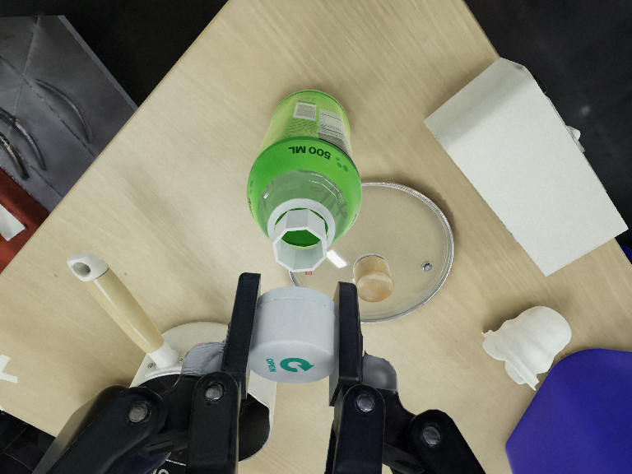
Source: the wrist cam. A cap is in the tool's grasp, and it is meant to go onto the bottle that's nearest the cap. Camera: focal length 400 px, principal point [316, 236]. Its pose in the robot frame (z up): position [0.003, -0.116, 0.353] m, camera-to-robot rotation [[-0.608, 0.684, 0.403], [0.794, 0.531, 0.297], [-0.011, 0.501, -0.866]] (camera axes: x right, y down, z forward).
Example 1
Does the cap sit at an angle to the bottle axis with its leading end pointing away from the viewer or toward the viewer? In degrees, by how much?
toward, 17 degrees
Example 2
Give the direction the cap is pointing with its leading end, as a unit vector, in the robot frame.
[-0.24, -0.15, -0.96]
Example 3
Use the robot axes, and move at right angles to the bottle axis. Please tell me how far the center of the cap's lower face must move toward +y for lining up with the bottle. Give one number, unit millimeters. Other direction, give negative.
-1
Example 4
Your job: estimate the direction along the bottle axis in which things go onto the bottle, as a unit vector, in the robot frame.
[0.00, 0.00, -1.00]
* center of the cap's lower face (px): [296, 310]
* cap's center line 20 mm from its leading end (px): [291, 363]
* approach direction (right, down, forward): [0.01, -0.50, 0.87]
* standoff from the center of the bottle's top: 39 mm
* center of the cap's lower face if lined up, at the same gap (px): [294, 308]
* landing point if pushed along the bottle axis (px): [300, 252]
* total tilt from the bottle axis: 17 degrees
